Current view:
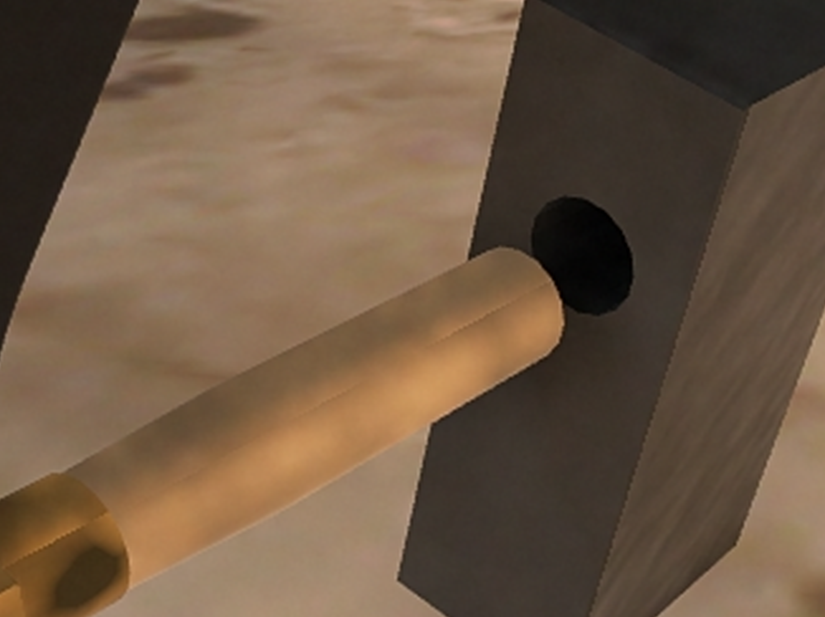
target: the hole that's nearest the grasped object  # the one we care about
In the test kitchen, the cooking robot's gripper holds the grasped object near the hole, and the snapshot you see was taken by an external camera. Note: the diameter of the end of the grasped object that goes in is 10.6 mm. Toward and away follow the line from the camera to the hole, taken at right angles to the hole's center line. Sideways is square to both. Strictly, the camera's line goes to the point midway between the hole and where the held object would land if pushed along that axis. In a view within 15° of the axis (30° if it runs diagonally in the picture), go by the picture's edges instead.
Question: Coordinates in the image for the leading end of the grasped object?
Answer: (516, 303)
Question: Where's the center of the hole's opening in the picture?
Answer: (581, 256)
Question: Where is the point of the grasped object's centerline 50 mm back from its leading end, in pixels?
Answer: (52, 554)
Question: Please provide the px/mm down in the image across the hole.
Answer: 10.7
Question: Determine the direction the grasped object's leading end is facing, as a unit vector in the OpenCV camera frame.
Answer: [0.58, -0.35, 0.74]
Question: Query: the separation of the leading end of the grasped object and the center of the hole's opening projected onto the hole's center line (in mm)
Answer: 9.1 mm
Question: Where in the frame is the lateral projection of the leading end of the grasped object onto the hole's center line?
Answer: (522, 290)
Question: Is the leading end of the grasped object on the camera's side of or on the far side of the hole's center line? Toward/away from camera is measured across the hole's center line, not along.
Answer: far side
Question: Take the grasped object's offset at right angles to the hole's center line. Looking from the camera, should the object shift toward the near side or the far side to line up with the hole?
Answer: Near side
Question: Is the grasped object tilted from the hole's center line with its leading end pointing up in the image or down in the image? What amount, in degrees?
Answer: down, 1.3°
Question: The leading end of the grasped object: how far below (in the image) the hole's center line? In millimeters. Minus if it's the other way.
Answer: 0.7
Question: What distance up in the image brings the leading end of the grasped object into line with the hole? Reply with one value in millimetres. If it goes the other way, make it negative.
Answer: 0.7
